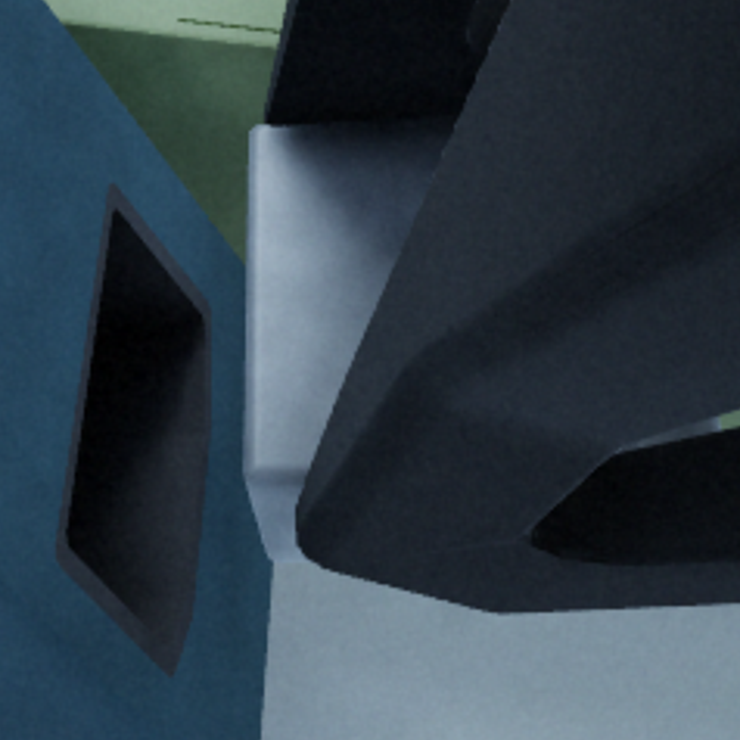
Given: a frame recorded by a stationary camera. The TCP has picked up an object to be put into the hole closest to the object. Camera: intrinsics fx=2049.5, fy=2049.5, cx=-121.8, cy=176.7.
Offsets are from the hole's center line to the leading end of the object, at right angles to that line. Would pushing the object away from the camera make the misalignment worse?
Yes

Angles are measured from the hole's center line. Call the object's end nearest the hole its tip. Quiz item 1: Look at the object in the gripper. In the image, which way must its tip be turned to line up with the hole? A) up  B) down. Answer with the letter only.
B

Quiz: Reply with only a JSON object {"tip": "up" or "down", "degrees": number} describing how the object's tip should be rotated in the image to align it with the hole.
{"tip": "down", "degrees": 10}

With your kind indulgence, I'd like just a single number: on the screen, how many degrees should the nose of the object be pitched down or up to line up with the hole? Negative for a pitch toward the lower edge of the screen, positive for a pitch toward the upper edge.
-10°

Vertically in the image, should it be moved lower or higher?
Lower

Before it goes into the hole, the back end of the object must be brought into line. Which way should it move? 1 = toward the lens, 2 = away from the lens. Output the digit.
1

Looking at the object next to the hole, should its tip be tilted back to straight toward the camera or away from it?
Its tip should be tilted back away from the camera.
